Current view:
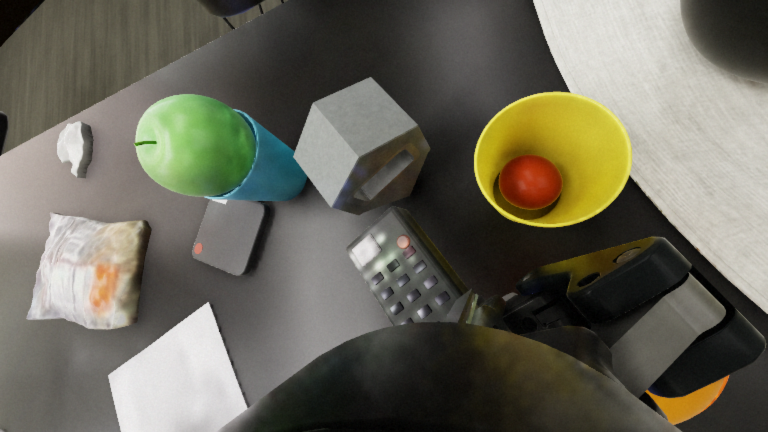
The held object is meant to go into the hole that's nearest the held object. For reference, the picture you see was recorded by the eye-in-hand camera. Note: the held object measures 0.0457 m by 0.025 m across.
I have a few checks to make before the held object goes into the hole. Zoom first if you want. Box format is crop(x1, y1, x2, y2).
crop(270, 120, 510, 360)
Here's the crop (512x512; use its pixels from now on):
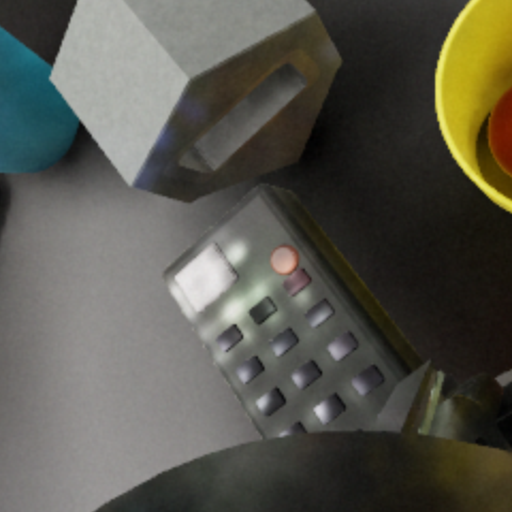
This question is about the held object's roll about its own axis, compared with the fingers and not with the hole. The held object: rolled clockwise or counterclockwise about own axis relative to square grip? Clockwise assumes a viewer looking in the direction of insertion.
Counterclockwise
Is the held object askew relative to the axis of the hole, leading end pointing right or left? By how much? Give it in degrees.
Right, 2.7°
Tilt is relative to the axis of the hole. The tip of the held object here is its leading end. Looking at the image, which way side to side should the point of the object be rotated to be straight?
Left
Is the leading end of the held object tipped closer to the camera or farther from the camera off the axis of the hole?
Farther
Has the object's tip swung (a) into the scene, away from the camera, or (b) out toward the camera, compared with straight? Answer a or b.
a
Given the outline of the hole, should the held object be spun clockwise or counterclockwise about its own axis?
Clockwise
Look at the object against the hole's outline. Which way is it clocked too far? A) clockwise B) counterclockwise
B
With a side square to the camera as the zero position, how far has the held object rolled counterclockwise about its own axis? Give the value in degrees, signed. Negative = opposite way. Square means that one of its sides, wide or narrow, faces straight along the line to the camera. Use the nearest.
19.3
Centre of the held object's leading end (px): (225, 230)
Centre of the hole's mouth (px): (244, 121)
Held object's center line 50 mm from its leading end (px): (318, 364)
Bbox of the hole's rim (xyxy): [178, 63, 307, 172]
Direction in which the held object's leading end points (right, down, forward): [-0.54, -0.74, 0.40]
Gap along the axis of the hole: 25 mm
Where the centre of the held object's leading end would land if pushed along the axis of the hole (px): (179, 171)
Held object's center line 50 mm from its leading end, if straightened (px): (327, 360)
